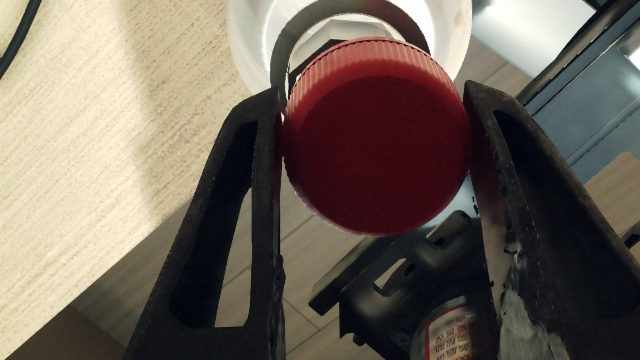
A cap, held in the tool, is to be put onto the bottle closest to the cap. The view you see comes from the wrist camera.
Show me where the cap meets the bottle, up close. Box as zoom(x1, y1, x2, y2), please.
zoom(190, 0, 500, 310)
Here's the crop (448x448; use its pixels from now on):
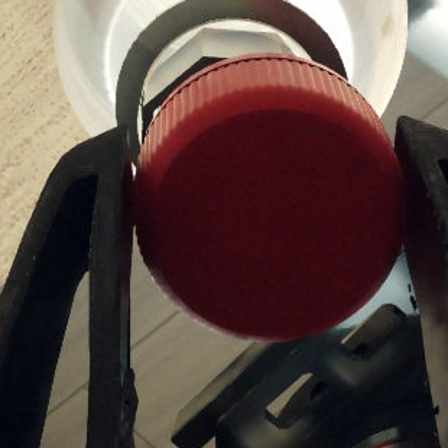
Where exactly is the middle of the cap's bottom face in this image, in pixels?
[263, 177]
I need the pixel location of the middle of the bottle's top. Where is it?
[234, 149]
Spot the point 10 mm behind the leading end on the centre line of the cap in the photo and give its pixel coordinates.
[268, 205]
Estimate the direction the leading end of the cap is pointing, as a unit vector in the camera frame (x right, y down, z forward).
[0.01, -0.39, 0.92]
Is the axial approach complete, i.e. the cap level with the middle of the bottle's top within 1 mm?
no
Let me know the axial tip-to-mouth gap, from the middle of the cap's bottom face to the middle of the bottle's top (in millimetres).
6.7 mm
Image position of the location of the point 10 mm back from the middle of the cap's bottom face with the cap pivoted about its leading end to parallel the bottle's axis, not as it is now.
[267, 212]
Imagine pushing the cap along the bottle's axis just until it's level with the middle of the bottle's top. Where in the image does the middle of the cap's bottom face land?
[261, 157]
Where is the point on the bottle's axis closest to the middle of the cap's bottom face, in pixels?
[235, 169]
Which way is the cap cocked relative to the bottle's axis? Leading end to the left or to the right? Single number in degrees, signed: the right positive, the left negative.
-1
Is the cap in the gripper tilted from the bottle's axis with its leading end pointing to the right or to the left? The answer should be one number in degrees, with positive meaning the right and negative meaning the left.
-1
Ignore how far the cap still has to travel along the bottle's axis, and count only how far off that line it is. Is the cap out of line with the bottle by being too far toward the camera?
No
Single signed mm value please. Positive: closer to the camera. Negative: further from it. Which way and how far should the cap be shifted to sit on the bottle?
1.4
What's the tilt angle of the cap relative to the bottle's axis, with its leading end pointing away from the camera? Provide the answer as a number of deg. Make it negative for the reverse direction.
+4
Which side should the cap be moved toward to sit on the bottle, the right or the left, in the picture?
left
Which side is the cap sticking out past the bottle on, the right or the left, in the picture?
right
